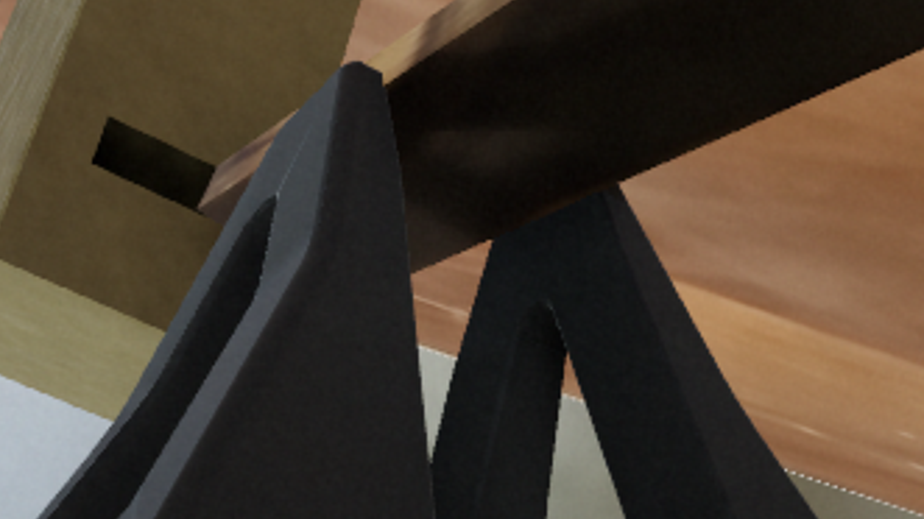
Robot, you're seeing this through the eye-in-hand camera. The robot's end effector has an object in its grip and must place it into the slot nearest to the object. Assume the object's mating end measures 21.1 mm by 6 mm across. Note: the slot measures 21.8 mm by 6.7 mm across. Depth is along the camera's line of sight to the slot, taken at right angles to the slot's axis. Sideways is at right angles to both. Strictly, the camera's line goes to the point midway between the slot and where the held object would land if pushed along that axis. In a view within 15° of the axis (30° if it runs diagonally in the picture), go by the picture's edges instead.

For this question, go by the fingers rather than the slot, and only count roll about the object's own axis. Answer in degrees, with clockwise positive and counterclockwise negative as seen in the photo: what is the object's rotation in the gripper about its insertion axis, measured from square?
+7°
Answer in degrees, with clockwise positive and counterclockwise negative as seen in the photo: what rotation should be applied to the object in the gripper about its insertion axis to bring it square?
-7°
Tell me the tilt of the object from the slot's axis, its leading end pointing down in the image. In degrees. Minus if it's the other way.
1
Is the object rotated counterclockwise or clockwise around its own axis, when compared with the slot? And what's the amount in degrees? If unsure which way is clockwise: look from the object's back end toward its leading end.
7 degrees clockwise
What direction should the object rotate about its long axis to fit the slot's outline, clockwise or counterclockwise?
Counterclockwise
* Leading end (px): [280, 235]
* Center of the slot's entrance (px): [178, 176]
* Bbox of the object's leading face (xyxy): [194, 166, 363, 303]
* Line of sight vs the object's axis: 30 degrees
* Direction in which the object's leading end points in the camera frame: [-0.47, 0.31, 0.83]
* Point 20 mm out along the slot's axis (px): [250, 130]
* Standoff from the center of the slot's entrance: 17.7 mm
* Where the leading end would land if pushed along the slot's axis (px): [214, 269]
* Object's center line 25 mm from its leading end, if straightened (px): [392, 178]
